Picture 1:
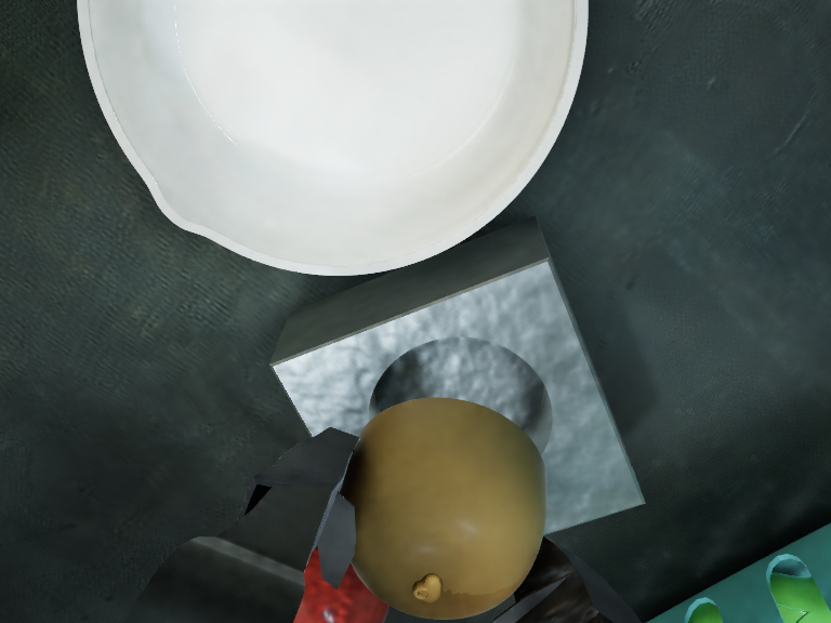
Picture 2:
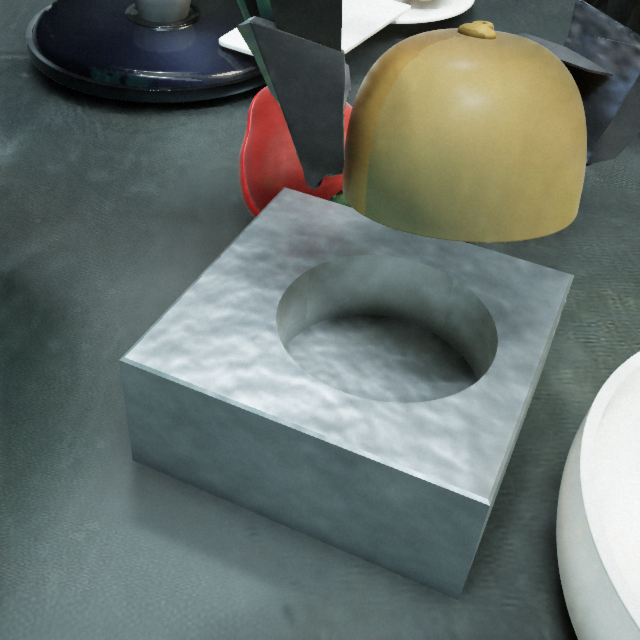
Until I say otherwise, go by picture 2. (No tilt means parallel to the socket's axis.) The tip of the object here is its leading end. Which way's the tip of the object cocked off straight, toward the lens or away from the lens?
Toward
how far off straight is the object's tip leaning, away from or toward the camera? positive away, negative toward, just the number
-10.8°
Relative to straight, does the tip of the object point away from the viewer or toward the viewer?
toward
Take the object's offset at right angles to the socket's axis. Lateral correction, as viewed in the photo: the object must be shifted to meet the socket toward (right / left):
Left
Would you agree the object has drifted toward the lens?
Yes
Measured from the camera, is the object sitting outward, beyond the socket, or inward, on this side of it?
Inward
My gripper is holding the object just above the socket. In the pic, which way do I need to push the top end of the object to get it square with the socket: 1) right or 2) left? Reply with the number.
1
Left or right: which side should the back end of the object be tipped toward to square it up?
Right
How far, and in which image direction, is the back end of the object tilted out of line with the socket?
4.1° to the left
